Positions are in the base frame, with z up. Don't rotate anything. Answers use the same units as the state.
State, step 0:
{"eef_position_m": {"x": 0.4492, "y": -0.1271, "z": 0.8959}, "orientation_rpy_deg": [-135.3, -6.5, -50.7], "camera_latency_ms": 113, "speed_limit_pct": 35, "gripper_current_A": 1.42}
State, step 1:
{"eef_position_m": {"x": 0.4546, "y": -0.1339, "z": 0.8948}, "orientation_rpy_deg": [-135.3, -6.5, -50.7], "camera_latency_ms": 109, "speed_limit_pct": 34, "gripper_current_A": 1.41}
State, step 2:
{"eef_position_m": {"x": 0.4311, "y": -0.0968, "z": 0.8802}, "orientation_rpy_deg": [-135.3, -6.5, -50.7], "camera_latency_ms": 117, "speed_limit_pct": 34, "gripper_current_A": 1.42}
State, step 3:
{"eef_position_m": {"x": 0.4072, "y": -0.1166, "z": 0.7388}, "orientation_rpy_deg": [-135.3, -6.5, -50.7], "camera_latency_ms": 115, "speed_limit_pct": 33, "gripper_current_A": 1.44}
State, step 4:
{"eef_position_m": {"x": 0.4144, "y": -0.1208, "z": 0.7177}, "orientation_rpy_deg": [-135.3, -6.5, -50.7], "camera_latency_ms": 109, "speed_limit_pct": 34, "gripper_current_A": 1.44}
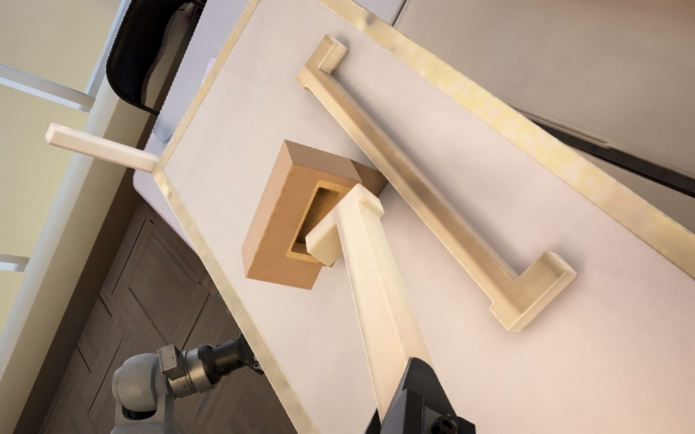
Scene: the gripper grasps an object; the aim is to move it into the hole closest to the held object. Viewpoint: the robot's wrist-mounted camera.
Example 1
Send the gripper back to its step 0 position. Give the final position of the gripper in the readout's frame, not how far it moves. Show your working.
Now at {"x": 0.4144, "y": -0.1208, "z": 0.7177}
Move by {"x": 0.0348, "y": -0.0063, "z": 0.1782}
x: 0.4144 + 0.0348 = 0.4492
y: -0.1208 - 0.0063 = -0.1271
z: 0.7177 + 0.1782 = 0.8959
=> {"x": 0.4492, "y": -0.1271, "z": 0.8959}

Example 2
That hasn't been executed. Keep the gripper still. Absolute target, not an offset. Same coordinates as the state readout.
{"x": 0.4144, "y": -0.1208, "z": 0.7177}

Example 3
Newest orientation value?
[-135.3, -6.5, -50.7]
